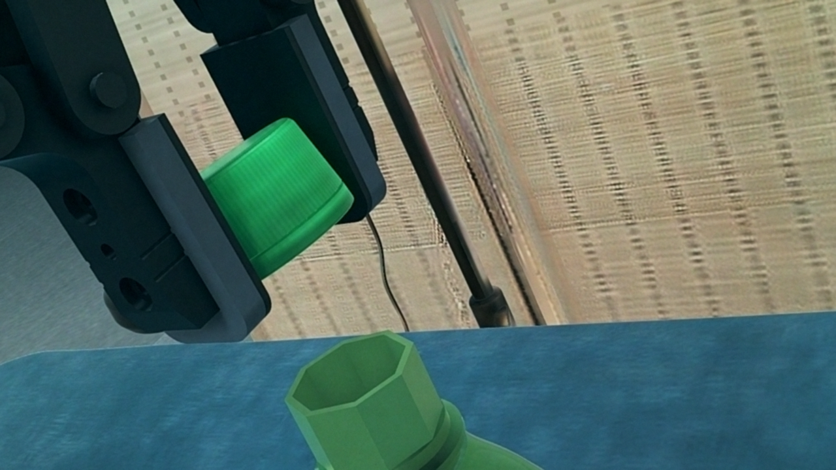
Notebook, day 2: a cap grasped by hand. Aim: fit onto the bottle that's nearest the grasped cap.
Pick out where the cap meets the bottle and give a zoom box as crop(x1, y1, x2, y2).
crop(110, 80, 480, 450)
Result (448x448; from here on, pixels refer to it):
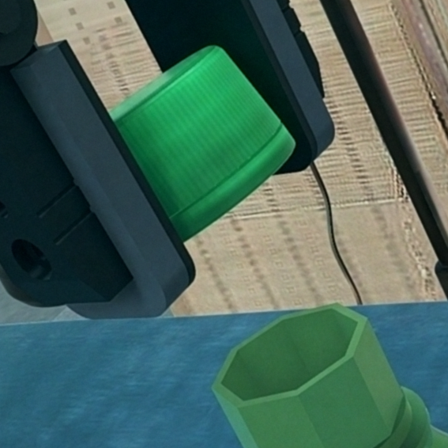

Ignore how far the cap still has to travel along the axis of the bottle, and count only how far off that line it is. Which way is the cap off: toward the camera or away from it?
Away from the camera, 4 mm.

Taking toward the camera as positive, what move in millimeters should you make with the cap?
4 mm

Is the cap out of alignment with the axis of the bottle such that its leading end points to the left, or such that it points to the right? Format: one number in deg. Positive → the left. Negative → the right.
-10

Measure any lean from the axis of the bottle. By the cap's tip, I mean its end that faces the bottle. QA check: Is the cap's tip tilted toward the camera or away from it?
The tip is tilted 10° toward the camera.

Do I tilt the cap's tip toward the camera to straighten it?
No.
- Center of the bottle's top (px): [289, 352]
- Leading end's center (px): [209, 204]
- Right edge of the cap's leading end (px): [295, 142]
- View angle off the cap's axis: 81°
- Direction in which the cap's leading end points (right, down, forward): [0.56, 0.80, 0.22]
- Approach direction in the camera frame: [0.38, 0.85, 0.37]
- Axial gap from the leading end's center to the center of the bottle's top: 25 mm
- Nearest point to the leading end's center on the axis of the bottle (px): [218, 211]
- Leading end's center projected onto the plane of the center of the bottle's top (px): [279, 343]
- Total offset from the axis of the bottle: 4 mm
